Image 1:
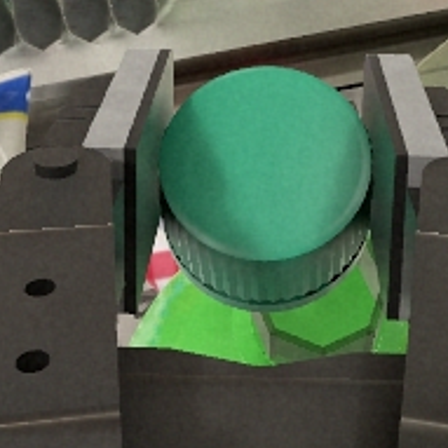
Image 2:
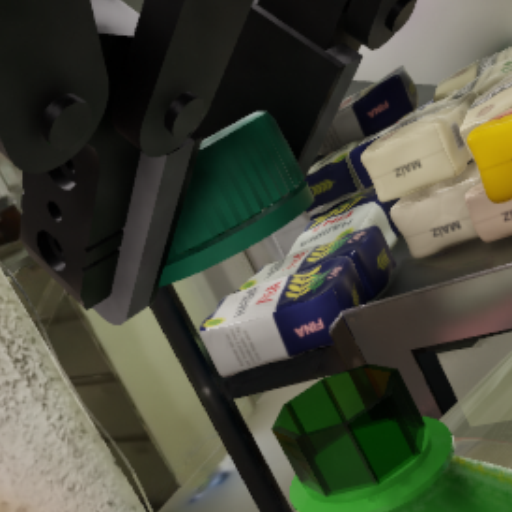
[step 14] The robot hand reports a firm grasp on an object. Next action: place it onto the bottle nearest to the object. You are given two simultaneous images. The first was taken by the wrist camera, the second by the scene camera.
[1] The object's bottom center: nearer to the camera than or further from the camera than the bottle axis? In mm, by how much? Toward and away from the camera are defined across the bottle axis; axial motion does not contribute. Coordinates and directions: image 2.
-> Nearer, 9.7 mm
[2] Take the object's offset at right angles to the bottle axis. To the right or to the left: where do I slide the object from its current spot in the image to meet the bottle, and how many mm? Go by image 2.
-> To the right, 3.7 mm
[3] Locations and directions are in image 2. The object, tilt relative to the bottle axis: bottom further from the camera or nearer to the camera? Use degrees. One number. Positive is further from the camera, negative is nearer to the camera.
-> 1
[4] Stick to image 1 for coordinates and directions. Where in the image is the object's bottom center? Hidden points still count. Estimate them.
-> [267, 206]
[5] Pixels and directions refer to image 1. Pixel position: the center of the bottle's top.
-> [320, 280]
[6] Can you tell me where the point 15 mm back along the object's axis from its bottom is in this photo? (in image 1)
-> [265, 158]
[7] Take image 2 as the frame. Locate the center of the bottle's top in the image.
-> [333, 399]
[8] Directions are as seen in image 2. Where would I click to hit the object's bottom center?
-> [227, 242]
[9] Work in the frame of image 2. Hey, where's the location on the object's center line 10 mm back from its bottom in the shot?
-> [200, 188]
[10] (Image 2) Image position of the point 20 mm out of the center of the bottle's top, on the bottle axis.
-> [286, 308]
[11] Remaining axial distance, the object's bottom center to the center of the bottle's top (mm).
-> 37.2 mm
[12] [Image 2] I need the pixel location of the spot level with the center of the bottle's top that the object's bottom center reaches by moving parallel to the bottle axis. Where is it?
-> [324, 426]
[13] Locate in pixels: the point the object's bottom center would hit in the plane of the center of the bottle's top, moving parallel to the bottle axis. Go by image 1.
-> [268, 305]
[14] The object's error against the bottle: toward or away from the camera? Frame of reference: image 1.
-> Toward
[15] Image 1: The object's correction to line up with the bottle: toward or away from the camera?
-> Away
